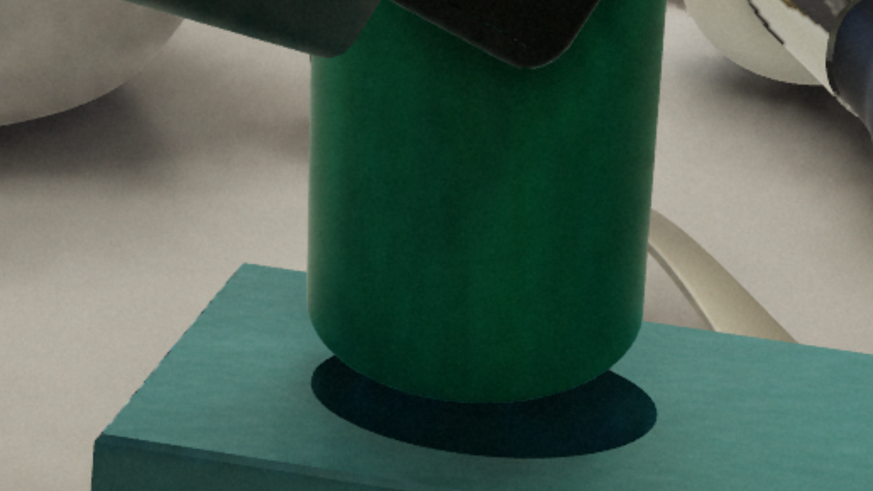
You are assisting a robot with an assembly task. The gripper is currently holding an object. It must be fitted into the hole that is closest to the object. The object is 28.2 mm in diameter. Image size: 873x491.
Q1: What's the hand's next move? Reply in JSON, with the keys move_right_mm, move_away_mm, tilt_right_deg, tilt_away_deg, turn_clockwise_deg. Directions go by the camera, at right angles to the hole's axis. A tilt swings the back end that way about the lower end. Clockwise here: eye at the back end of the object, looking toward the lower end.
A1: {"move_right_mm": 1.5, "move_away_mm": -2.5, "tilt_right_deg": 2, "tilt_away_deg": 16, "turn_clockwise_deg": 0}

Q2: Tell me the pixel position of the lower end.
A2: [474, 308]

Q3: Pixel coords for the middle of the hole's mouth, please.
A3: [483, 395]

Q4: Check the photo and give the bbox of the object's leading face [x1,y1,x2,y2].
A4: [306, 216, 641, 406]

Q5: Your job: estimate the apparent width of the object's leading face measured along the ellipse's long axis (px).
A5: 335

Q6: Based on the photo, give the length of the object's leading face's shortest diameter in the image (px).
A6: 188

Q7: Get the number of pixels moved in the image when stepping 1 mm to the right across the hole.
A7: 11.9

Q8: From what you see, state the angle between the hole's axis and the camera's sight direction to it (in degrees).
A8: 71

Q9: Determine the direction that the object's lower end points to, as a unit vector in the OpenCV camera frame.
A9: [0.00, 0.84, 0.54]

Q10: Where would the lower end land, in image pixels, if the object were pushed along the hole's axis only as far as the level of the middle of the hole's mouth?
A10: [466, 384]

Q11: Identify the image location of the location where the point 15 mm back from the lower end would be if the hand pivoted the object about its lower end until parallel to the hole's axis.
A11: [490, 137]
